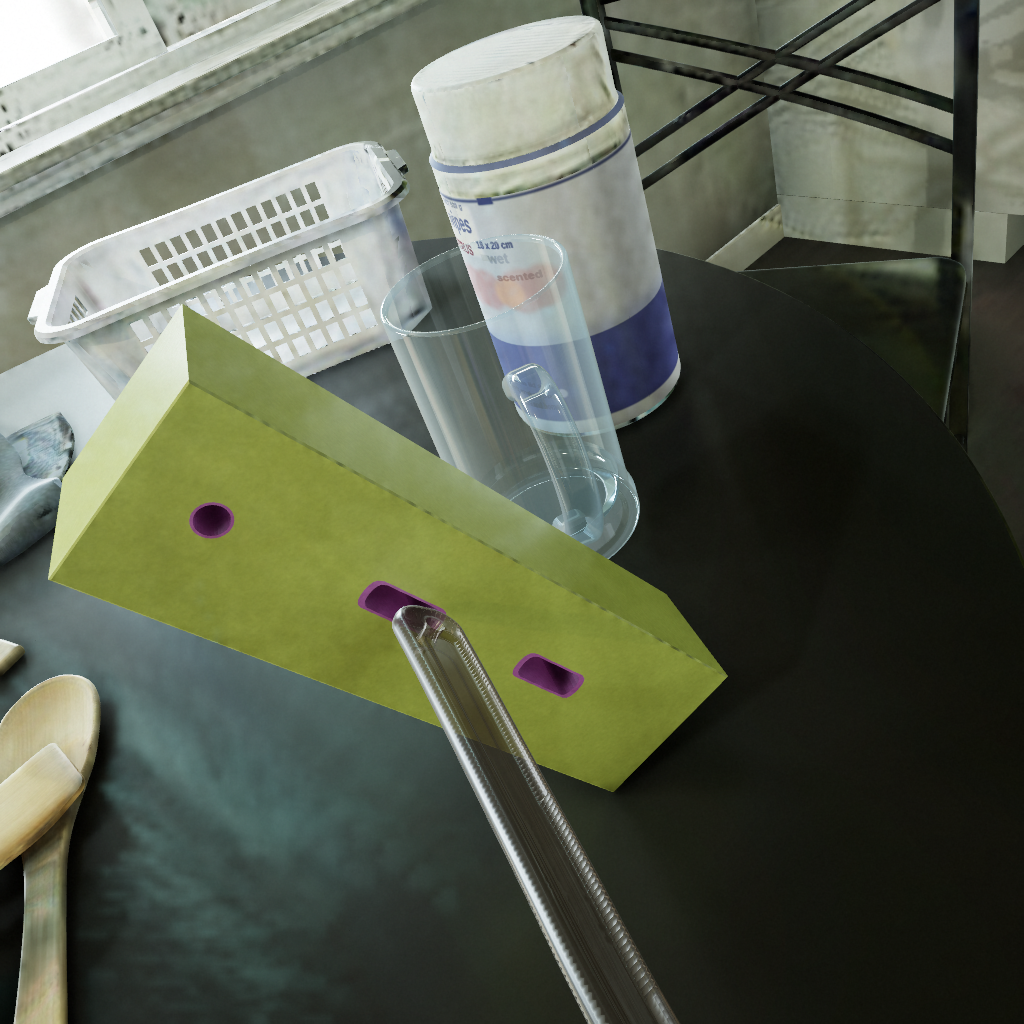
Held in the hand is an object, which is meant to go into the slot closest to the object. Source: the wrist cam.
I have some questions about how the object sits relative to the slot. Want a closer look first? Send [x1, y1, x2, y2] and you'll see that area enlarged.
[250, 520, 570, 840]
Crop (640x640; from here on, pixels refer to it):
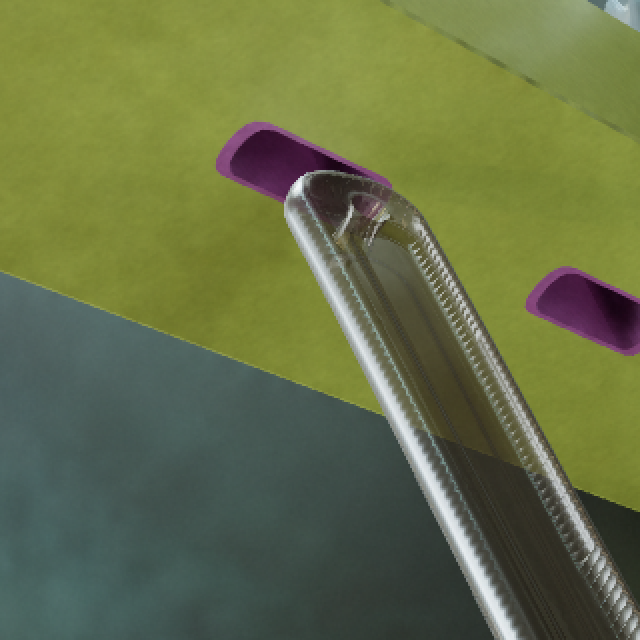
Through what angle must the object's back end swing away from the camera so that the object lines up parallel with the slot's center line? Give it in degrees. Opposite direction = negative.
1
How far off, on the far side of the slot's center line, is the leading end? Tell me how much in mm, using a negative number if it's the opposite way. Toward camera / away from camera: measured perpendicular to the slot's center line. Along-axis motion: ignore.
-0.1
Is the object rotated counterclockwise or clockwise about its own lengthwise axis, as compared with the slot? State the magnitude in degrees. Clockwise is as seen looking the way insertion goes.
Counterclockwise, 12 deg
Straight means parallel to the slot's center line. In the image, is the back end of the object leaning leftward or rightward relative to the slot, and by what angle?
Rightward, 4°
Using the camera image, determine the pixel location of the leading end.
(337, 185)
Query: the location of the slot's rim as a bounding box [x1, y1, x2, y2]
[220, 123, 388, 228]
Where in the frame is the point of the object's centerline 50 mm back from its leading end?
(453, 406)
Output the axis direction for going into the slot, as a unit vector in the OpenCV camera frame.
[-0.32, -0.53, 0.79]
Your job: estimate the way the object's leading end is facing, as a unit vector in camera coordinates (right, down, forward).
[-0.38, -0.49, 0.78]
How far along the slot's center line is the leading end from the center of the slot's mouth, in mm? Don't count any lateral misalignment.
4.5 mm
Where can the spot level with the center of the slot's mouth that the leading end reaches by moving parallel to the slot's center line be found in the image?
(330, 167)
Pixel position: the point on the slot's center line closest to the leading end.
(313, 195)
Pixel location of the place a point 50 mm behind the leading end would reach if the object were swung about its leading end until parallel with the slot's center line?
(428, 421)
